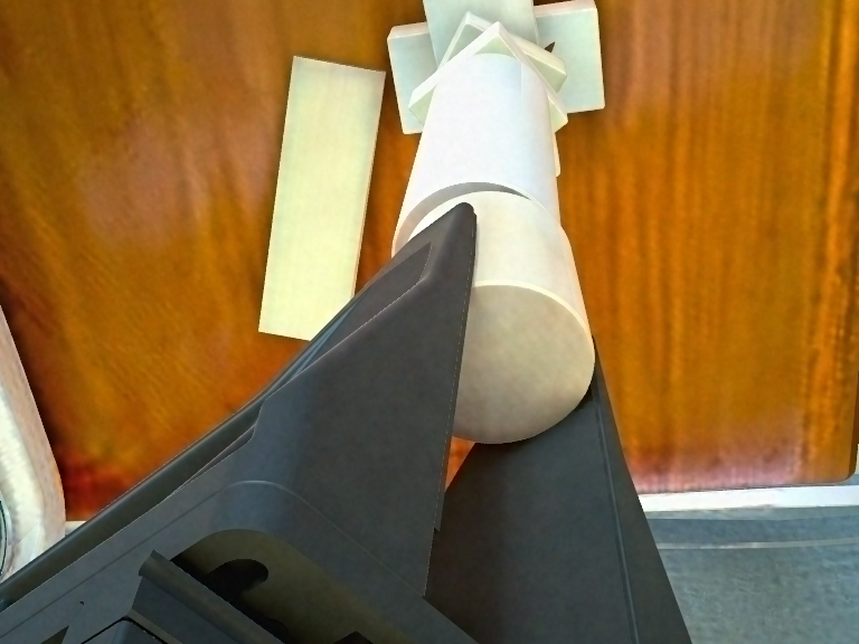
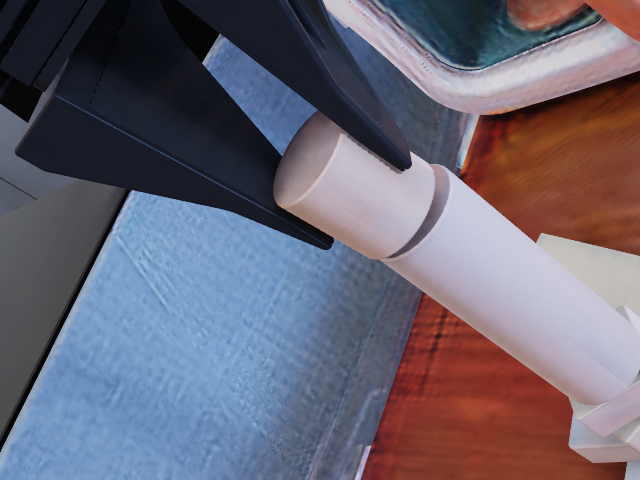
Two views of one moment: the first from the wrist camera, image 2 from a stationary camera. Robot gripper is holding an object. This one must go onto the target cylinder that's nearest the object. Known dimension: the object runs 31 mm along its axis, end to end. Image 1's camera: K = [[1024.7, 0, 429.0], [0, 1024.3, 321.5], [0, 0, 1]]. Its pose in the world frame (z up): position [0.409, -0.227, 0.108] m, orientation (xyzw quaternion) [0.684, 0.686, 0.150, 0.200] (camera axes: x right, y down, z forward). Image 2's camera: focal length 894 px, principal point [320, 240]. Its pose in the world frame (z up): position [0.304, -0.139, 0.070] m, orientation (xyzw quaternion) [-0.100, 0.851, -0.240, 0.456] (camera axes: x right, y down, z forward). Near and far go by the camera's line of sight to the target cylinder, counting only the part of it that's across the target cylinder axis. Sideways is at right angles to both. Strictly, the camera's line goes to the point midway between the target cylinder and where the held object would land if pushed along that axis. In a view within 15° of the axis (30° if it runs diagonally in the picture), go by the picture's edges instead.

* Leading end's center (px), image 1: [487, 266]
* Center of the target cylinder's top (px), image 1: [476, 260]
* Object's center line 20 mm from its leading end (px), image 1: [493, 329]
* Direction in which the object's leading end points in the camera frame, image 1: [0.00, -0.54, 0.84]
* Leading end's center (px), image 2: [398, 210]
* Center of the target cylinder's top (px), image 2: [407, 210]
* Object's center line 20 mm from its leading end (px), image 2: [339, 175]
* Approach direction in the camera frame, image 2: [0.73, 0.50, 0.47]
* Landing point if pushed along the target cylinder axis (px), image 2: [405, 216]
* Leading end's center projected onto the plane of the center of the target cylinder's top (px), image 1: [487, 259]
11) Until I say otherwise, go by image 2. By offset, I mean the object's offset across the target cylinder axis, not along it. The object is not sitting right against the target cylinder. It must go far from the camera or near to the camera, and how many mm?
Far from the camera, by 1.0 mm.
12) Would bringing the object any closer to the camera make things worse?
Yes
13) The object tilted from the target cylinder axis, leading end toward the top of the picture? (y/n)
Yes
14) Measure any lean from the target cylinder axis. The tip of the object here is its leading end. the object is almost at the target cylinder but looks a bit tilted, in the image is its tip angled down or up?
its tip is angled up.
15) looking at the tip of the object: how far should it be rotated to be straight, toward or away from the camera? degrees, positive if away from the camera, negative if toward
+2°
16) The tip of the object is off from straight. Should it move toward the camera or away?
away
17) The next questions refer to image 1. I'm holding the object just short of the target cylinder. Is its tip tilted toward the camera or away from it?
Toward the camera.
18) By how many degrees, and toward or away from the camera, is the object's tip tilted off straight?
4 degrees, toward the camera.
